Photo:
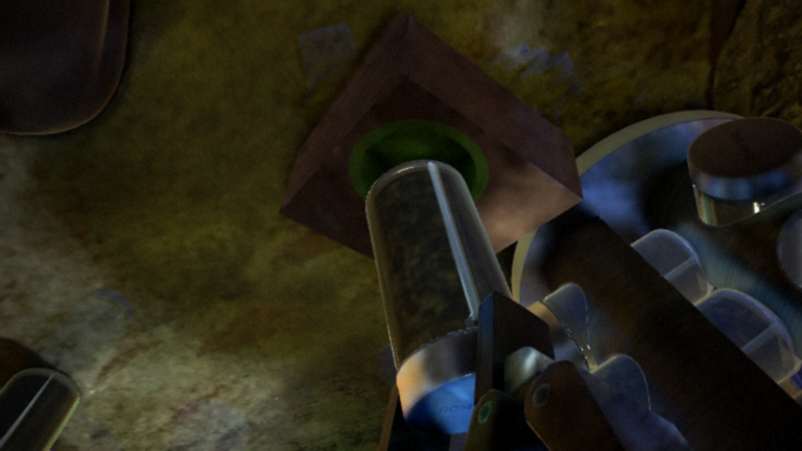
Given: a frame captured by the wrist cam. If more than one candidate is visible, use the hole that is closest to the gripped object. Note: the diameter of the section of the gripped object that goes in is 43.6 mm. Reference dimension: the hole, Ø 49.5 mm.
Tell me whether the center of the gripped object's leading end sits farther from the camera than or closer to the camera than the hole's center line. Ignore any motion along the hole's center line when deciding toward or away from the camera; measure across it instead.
Farther
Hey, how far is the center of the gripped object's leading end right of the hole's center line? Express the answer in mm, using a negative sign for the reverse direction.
0
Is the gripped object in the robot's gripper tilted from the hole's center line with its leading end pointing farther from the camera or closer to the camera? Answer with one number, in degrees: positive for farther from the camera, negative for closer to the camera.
4
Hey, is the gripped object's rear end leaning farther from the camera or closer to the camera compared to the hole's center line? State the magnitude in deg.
4° closer
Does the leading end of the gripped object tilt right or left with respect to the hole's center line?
Left
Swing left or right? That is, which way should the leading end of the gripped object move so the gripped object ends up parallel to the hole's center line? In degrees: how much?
15° right
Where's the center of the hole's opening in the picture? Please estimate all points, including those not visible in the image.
(417, 175)
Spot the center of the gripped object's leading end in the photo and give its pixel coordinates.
(415, 197)
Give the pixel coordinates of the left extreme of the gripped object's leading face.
(366, 201)
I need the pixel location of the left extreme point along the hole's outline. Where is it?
(359, 170)
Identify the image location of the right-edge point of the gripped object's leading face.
(463, 192)
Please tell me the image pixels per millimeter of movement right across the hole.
2.4
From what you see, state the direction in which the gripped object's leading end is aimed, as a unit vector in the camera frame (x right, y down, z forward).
[-0.18, -0.72, 0.67]
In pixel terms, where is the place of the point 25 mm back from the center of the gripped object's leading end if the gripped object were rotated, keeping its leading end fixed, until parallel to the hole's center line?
(411, 243)
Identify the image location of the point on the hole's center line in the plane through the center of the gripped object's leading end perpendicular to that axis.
(416, 187)
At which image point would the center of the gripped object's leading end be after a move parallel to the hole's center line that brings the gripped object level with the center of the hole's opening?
(416, 185)
